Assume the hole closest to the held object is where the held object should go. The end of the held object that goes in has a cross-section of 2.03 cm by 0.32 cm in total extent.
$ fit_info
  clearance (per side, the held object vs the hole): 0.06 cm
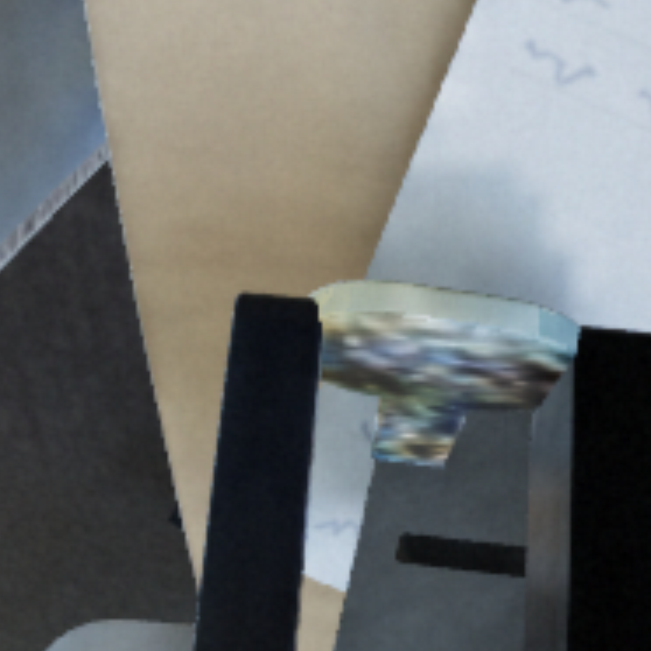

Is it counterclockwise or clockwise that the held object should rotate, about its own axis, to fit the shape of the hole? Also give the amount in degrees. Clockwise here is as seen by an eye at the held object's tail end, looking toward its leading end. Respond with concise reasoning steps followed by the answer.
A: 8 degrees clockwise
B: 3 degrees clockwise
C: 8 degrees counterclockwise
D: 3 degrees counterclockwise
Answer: Across its leading end, its midline runs from (372, 444) to (444, 454)
Matched to the hole, that would run from (372, 443) to (444, 456)
So it's rolled about 3° counterclockwise
Final answer: B
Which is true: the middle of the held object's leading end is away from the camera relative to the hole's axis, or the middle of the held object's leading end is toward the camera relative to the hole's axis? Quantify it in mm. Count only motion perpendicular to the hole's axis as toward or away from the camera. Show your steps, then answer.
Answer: Leading end at (408, 449), hole at (475, 556)
Gap along the axis ≈ 27.1 mm
Pushed straight in, it lands at (437, 538)
Its miss has a component of 27.8 px away from the camera
Scale that way ≈ 6.83 px/mm
Offset = 27.8 / 6.83 = 4.1 mm
Final answer: away, 4.1 mm
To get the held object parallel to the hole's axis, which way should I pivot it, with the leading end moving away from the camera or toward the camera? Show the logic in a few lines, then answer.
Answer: Leading end at (408, 449)
50 mm back along its center line: (452, 321)
If it were straight, that would be at (322, 180)
The difference has a component of 150.9 px toward the camera
At about 9.97 px/mm, that's 150.9 / 9.97 = 15.1 mm
Its tail end leans asin(15.1 / 50) = 18° that way, so its leading end points away from the camera
Final answer: toward
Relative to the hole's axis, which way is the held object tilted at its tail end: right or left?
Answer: right
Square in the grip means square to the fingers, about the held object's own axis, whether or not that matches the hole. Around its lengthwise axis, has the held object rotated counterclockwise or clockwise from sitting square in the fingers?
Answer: clockwise
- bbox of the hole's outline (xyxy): [394, 532, 558, 580]
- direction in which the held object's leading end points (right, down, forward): [-0.09, 0.33, 0.94]
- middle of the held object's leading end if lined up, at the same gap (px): (452, 469)
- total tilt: 19 degrees
